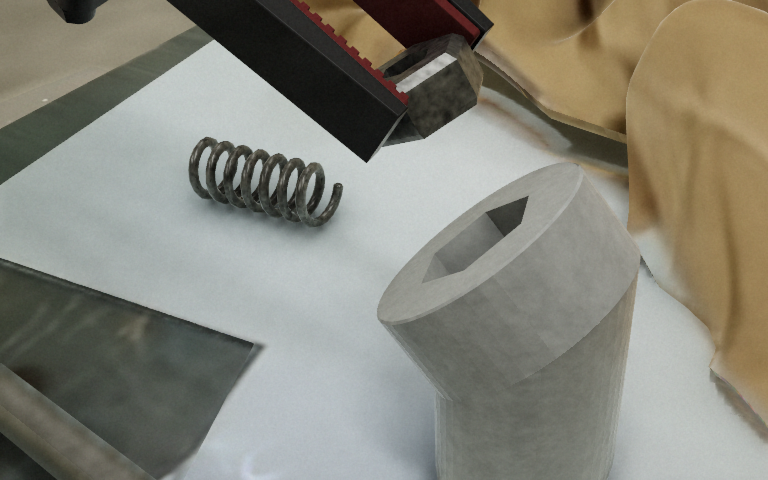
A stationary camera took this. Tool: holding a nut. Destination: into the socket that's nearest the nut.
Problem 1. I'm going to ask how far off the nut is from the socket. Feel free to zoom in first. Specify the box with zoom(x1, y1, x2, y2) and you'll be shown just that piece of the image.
zoom(300, 40, 650, 390)
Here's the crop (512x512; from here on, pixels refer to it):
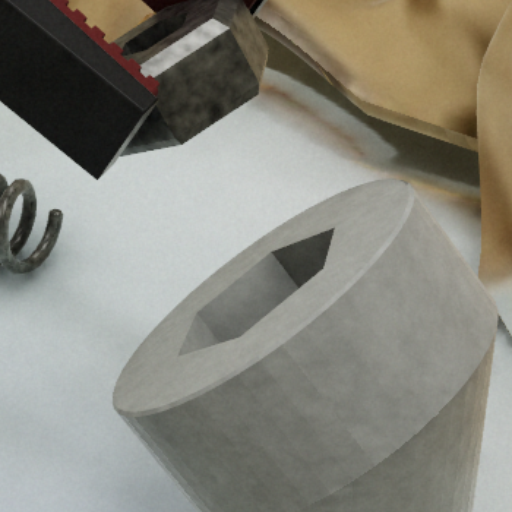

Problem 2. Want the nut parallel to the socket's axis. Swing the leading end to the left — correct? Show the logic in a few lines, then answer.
Leading end at (194, 108)
10 mm back along its center line: (168, 61)
If it were straight, that would be at (161, 64)
The difference has a component of 7.0 px to the right
At about 5.63 px/mm, that's 7.0 / 5.63 = 1.2 mm
Its back end leans asin(1.2 / 10) = 7° that way, so its leading end points to the left
So: No

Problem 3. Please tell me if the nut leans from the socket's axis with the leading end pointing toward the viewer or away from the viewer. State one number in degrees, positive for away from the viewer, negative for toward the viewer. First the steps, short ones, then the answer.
If it were straight, the nut would be seen about 82° from end-on
It's seen about 74° from end-on
Its back end leans 82 - 74 = 8° toward the viewer, so its leading end points away from the viewer
So: 8

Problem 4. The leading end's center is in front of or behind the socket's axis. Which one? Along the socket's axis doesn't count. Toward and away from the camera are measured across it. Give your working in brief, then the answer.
Leading end at (194, 108), socket at (256, 291)
Gap along the axis ≈ 30.0 mm
Pushed straight in, it lands at (291, 237)
Its miss has a component of 22.6 px away from the viewer
Scale that way ≈ 1.38 px/mm
Offset = 22.6 / 1.38 = 16.4 mm
So: Behind
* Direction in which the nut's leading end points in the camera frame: [0.49, 0.79, 0.36]
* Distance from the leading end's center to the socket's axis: 19.6 mm
